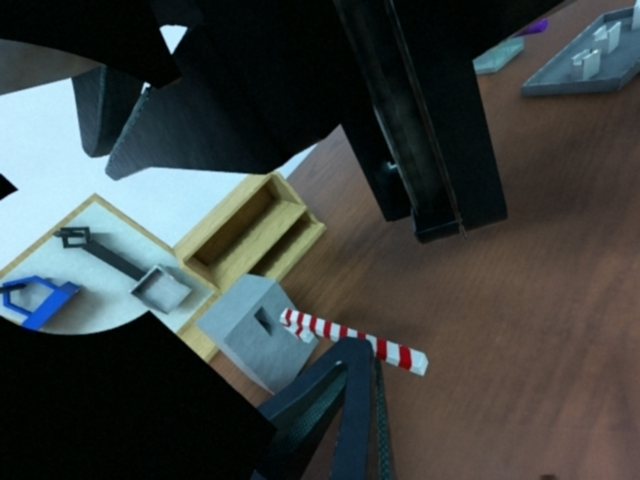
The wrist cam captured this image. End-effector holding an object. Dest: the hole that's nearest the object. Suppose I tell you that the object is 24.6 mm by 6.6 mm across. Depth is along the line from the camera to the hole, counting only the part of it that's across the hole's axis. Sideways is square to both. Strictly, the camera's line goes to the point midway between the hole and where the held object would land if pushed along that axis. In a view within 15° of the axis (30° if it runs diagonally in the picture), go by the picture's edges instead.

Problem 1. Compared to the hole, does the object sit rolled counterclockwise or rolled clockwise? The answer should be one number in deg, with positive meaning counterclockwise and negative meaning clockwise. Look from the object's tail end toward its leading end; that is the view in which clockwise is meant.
0
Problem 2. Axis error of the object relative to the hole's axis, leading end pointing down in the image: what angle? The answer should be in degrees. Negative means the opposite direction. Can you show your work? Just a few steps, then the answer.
Leading end at (285, 320)
50 mm back along its center line: (341, 342)
If it were straight, that would be at (342, 341)
The difference has a component of 1.6 px down in the image
At about 1.92 px/mm, that's 1.6 / 1.92 = 0.8 mm
Its tail end leans asin(0.8 / 50) = 1° that way, so its leading end points up in the image
Answer: -1
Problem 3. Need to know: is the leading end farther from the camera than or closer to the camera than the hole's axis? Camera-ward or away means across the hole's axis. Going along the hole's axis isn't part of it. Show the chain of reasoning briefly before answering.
Leading end at (285, 320), hole at (266, 321)
Gap along the axis ≈ 33.0 mm
Pushed straight in, it lands at (258, 310)
Its miss has a component of 12.4 px closer to the camera
Scale that way ≈ 1.01 px/mm
Offset = 12.4 / 1.01 = 12.3 mm
Answer: Closer
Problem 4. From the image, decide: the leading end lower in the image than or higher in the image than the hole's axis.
Higher
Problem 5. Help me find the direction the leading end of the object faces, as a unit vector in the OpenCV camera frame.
[-0.71, -0.02, 0.70]
